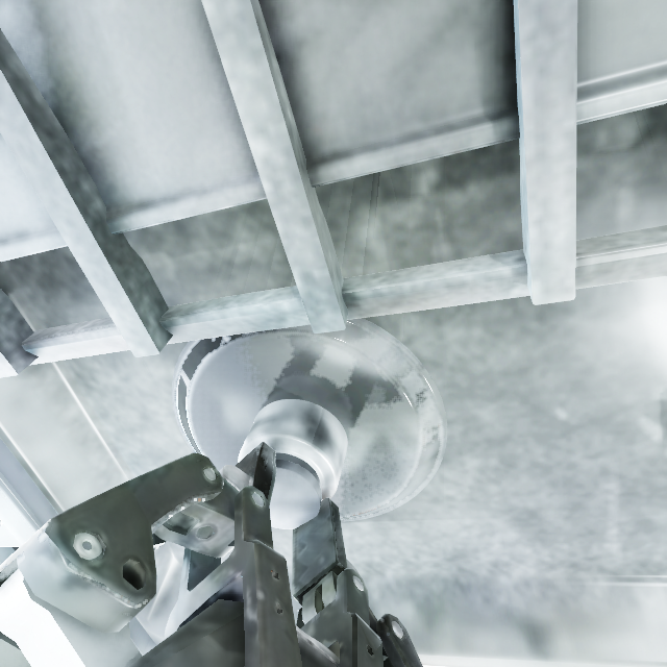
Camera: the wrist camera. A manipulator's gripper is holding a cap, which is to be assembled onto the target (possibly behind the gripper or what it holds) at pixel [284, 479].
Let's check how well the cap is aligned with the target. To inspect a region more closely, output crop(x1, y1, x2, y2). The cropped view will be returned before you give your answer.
crop(210, 410, 350, 550)
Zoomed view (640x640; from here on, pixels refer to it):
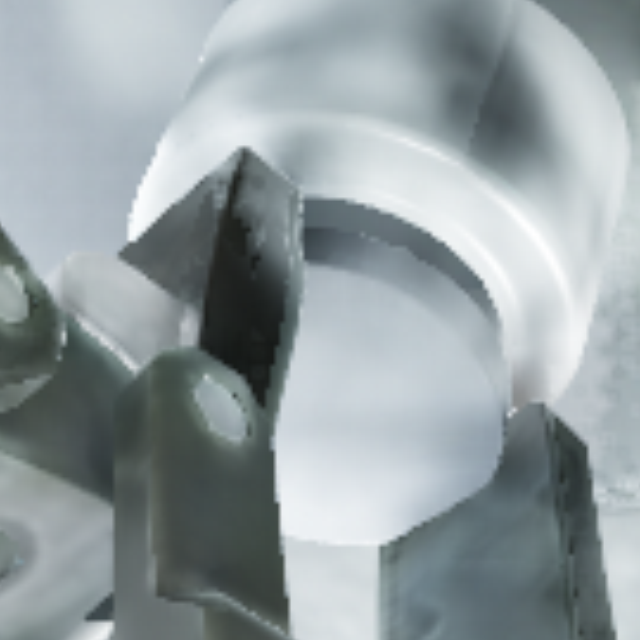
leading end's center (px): (330, 364)
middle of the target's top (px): (342, 317)
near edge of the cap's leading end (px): (378, 233)
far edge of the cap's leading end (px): (287, 485)
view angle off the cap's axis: 47.3 degrees
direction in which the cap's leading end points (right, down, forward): [0.14, -0.43, 0.89]
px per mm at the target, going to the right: 10.7
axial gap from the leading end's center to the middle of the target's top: 0.002 m
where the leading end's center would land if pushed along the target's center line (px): (337, 346)

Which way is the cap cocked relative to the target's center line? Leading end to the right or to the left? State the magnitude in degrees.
1.4 degrees left

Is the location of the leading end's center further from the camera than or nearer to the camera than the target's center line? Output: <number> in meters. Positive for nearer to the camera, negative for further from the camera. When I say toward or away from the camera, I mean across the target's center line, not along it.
-0.004

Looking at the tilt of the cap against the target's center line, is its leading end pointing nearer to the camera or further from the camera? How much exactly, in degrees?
4.4 degrees further

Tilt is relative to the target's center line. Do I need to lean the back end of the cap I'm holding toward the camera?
No.
